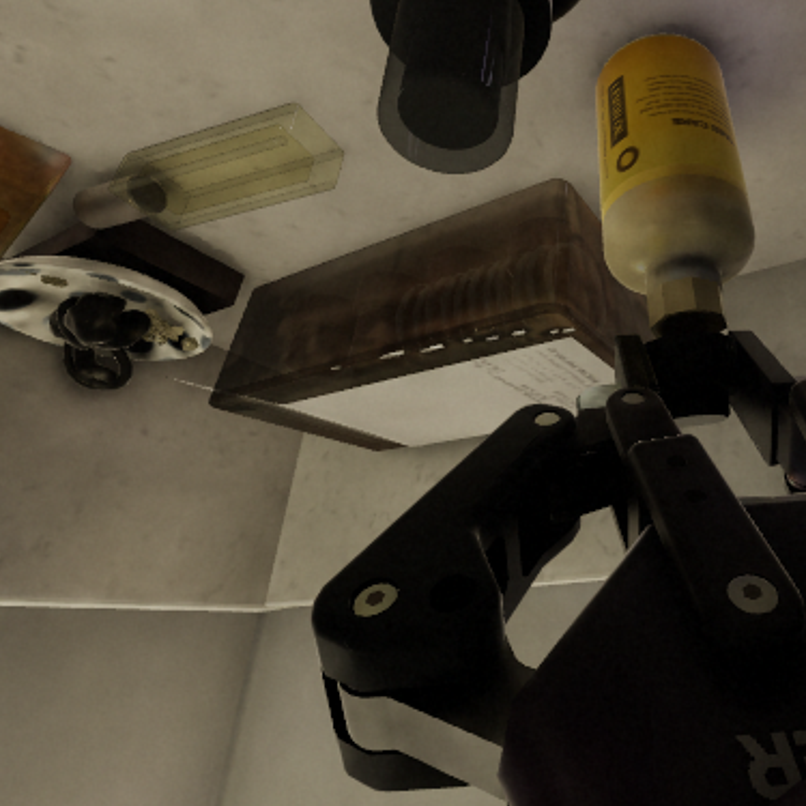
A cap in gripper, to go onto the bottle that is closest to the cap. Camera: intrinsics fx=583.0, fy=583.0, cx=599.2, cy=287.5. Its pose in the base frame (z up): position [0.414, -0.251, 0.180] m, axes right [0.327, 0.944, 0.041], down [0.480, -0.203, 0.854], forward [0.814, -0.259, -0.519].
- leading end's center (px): x=685, y=346
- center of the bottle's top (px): x=689, y=327
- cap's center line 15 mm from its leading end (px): x=692, y=400
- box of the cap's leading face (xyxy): [636, 331, 734, 360]
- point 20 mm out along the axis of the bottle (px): x=698, y=394
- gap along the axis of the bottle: 6 mm
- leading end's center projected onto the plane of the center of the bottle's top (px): x=682, y=328
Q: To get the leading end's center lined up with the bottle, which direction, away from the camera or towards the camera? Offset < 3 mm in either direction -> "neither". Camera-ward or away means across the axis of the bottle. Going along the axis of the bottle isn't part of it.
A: neither
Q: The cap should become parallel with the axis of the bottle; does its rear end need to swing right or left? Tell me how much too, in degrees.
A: 0.3° left
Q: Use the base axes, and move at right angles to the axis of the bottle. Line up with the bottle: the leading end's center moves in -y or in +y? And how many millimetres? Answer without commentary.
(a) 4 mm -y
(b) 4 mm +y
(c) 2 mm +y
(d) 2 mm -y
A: c
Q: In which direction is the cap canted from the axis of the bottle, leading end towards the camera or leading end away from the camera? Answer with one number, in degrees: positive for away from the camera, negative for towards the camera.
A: -8.8
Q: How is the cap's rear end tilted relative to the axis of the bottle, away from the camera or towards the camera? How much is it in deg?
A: 8.8° away
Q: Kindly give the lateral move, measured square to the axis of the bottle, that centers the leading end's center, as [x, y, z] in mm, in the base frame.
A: [0.0, 1.8, 0.0]
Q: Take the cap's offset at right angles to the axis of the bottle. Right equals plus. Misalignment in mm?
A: -2 mm
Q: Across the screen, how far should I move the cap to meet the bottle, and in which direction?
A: 2 mm to the right
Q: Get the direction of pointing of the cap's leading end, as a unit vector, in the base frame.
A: [-0.15, 0.02, -0.99]
